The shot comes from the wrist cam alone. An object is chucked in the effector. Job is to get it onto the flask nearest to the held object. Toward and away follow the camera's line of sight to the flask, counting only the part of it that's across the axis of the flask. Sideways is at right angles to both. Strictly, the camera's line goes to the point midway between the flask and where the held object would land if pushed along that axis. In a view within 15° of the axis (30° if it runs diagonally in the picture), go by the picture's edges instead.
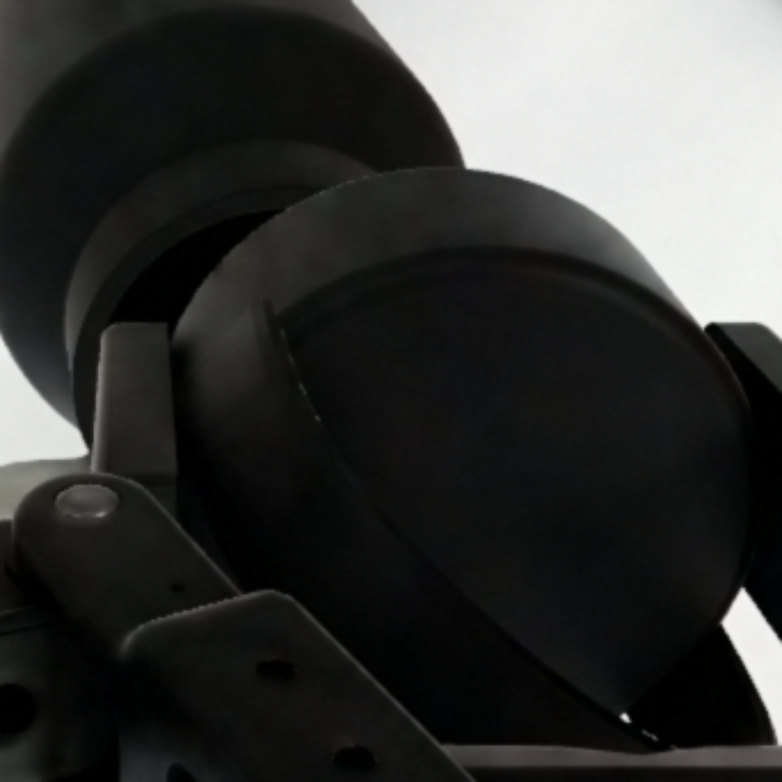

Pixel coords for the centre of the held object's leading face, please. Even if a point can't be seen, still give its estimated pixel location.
(420, 415)

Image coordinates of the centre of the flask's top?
(276, 377)

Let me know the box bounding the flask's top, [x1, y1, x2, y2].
[71, 186, 477, 550]

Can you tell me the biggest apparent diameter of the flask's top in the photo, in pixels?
411 px

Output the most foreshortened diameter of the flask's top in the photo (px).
352 px

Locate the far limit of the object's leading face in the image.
(502, 618)

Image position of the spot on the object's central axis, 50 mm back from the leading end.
(533, 718)

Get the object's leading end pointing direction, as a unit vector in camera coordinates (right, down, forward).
[-0.02, -0.37, 0.93]

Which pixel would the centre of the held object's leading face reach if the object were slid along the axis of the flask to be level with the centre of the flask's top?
(374, 326)

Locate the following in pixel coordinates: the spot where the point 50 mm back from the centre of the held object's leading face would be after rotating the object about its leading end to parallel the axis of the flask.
(579, 726)

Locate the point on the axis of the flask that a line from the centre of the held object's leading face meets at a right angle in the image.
(310, 471)

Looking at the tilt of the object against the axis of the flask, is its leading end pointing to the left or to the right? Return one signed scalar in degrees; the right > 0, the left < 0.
4

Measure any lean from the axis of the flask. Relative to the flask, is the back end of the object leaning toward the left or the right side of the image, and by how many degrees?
Toward the left side, 4 degrees

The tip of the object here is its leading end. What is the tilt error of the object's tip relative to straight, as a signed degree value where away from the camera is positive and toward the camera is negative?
+3°

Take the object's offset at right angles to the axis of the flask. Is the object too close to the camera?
Yes.

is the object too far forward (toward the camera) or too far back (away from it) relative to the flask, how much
too far forward, 1.3 mm

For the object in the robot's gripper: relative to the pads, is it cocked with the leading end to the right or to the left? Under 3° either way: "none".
none

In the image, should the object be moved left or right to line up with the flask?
Left

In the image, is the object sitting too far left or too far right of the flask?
Right

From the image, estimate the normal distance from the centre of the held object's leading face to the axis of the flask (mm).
13.9 mm
